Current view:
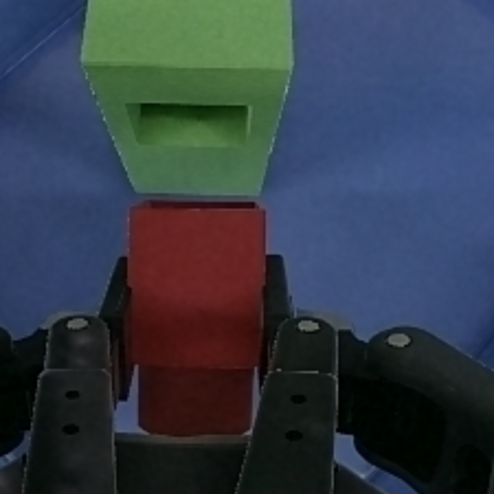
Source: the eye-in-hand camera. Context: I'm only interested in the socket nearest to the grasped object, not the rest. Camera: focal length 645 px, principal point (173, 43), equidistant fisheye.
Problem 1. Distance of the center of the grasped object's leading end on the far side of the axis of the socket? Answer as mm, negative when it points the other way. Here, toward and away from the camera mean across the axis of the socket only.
-9.6
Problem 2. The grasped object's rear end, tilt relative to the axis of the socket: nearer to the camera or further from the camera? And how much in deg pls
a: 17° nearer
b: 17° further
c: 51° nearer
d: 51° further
b
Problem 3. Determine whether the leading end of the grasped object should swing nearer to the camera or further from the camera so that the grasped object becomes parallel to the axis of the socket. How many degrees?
17° further
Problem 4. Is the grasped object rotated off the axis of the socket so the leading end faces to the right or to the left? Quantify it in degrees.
1° left
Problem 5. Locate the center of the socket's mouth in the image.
(190, 127)
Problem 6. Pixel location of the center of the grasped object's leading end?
(200, 204)
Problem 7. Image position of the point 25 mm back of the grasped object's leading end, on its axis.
(198, 301)
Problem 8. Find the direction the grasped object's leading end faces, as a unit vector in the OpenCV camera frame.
[0.02, -0.98, 0.18]
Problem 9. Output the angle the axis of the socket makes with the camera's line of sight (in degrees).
69
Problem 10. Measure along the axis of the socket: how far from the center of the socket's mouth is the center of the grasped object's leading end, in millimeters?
24.4 mm
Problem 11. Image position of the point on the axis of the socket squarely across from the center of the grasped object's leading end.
(186, 212)
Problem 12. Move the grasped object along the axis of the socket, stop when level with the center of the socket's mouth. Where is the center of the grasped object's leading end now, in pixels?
(203, 114)
